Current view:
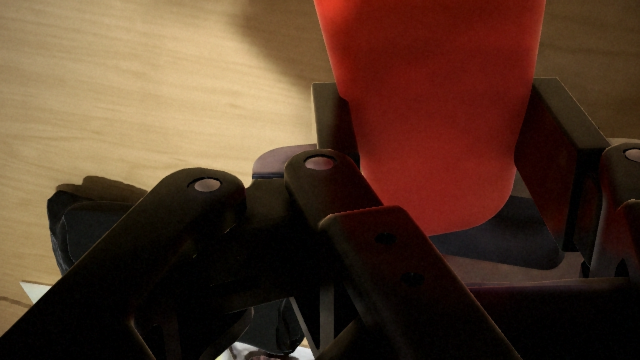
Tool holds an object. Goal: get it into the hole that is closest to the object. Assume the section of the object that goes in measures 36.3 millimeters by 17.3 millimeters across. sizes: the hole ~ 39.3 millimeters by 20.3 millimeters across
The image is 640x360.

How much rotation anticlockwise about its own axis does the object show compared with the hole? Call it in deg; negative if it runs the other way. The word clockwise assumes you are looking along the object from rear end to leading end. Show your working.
Across its leading end, its midline runs from [406, 218] to [476, 205]
Matched to the hole, that would run from [406, 207] to [477, 216]
So it's rolled about 21° anticlockwise
=> 21
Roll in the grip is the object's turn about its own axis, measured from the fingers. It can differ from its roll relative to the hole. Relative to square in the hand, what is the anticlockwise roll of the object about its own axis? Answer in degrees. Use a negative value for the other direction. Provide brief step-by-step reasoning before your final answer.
Across its leading end, its midline runs from [406, 218] to [476, 205]
Square in the fingers, that would run from [406, 216] to [477, 208]
So it's rolled about 5° anticlockwise
=> 5
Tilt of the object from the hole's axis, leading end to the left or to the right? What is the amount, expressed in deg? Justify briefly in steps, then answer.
Leading end at [441, 212]
50 mm back along its center line: [434, 101]
If it were straight, that would be at [441, 123]
The difference has a component of 9.0 px to the left
At about 4.58 px/mm, that's 9.0 / 4.58 = 2.0 mm
Its rear end leans asin(2.0 / 50) = 2° that way, so its leading end points to the right
=> Right, 2°
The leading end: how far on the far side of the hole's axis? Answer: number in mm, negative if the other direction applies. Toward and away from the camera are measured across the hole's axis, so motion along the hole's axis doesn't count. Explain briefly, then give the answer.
Leading end at [441, 212], hole at [493, 226]
Gap along the axis ≈ 1.4 mm
Pushed straight in, it lands at [441, 214]
Its miss has a component of 8.0 px further from the camera
Scale that way ≈ 3.35 px/mm
Offset = 8.0 / 3.35 = 2.4 mm
=> 2.4
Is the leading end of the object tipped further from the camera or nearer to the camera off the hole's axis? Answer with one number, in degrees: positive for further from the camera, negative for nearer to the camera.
-6
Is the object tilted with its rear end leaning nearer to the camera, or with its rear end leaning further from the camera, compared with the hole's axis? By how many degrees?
Further, 6°
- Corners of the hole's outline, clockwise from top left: [427, 183], [570, 203], [563, 273], [415, 249]
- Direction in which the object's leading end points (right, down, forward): [0.16, 0.53, 0.83]
